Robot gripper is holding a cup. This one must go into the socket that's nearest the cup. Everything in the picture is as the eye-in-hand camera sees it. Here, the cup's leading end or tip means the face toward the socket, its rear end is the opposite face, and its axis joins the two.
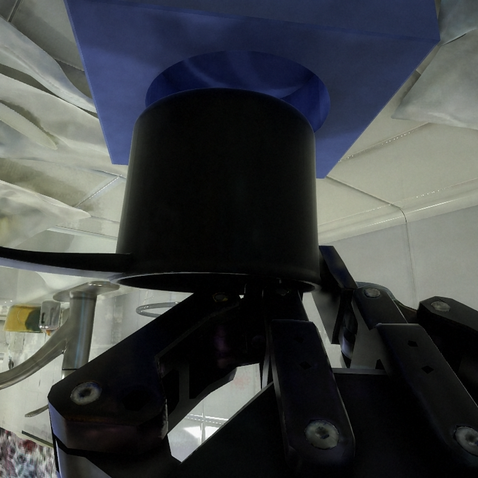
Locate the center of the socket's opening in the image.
(237, 114)
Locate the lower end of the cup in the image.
(224, 131)
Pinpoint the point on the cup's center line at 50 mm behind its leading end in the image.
(220, 255)
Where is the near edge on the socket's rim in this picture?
(240, 50)
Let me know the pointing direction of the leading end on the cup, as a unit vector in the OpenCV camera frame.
[0.02, -0.98, 0.22]
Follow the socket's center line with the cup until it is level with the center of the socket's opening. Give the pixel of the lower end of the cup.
(224, 112)
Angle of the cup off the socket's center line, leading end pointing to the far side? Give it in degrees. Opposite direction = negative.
-3.4
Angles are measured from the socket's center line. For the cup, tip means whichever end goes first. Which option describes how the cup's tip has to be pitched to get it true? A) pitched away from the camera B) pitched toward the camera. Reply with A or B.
A
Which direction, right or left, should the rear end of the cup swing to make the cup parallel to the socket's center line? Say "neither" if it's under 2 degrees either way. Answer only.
neither
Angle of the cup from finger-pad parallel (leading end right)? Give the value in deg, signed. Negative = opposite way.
-1.2
